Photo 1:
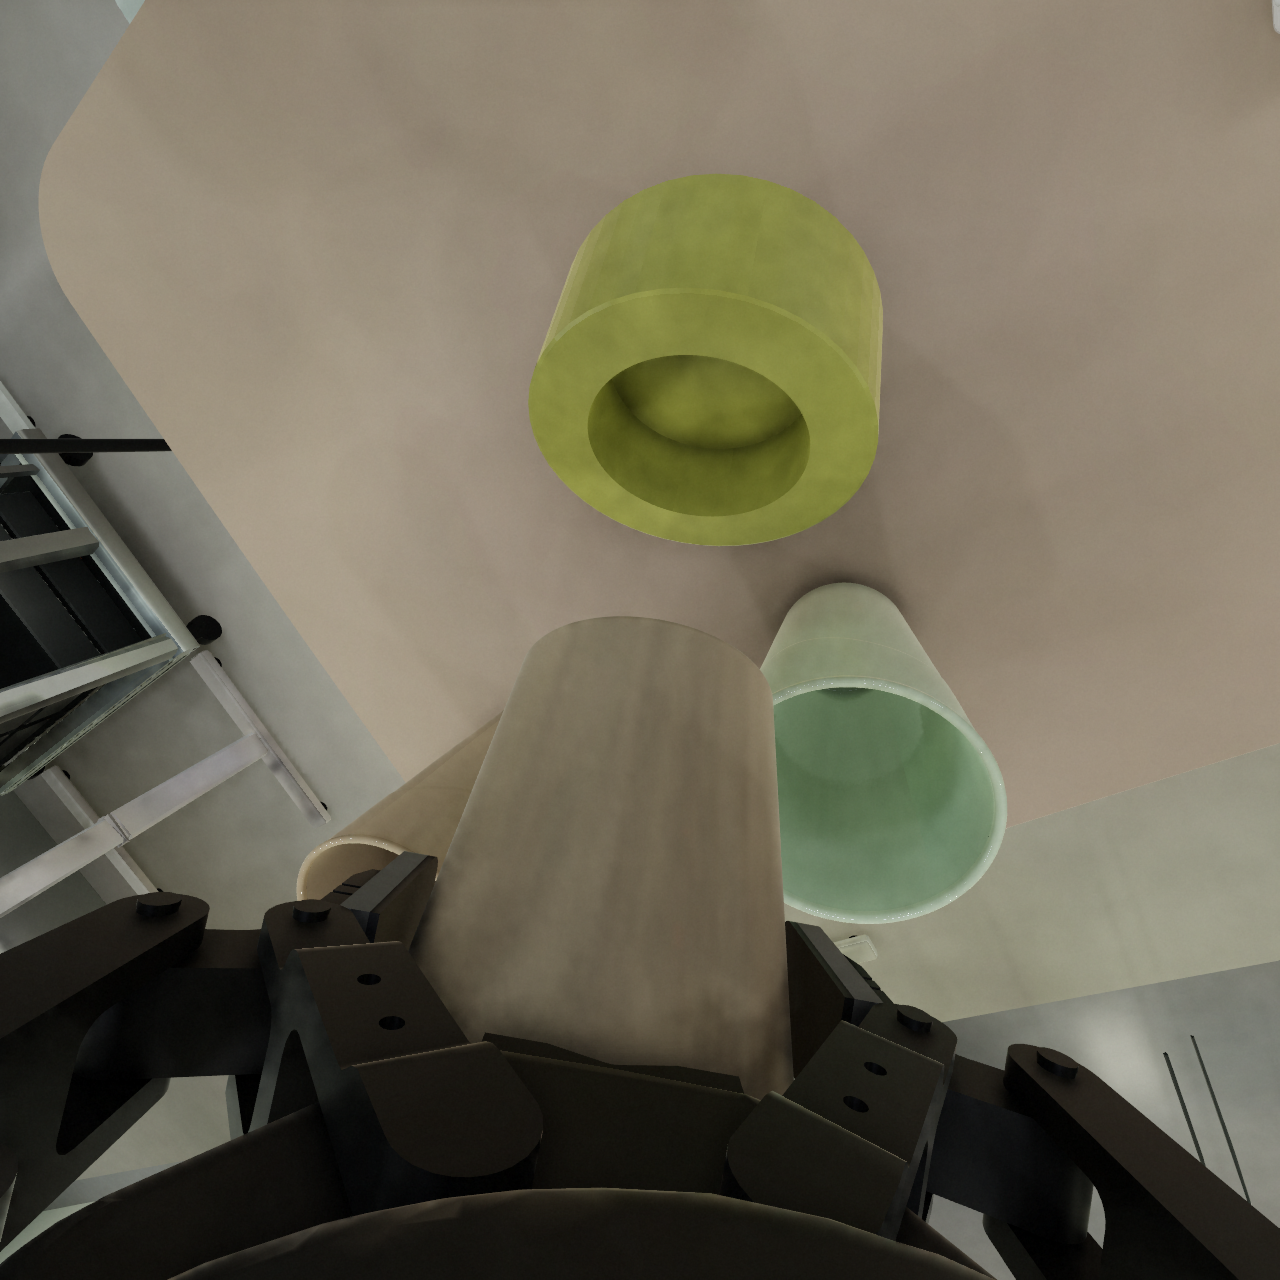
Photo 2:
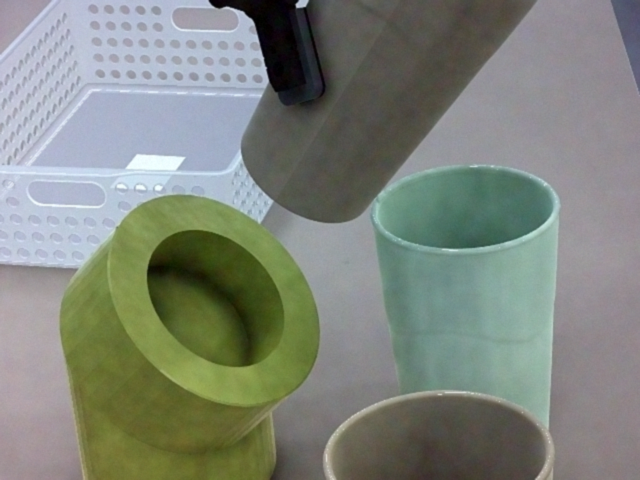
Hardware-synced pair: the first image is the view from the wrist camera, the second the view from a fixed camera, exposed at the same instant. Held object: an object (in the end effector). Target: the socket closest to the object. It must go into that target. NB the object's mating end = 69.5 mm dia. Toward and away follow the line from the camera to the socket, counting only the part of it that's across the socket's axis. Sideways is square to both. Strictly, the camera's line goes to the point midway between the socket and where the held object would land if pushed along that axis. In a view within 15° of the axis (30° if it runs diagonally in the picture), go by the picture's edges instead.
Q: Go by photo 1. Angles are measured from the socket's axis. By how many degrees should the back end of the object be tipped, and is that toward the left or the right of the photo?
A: 2°, toward the left.
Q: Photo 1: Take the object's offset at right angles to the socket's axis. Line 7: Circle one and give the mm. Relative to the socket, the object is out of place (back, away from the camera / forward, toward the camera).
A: Forward, toward the camera, 12.6 mm
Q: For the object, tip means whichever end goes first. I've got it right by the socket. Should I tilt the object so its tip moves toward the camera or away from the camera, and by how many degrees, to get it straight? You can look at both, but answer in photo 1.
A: Tip toward the camera, 10°
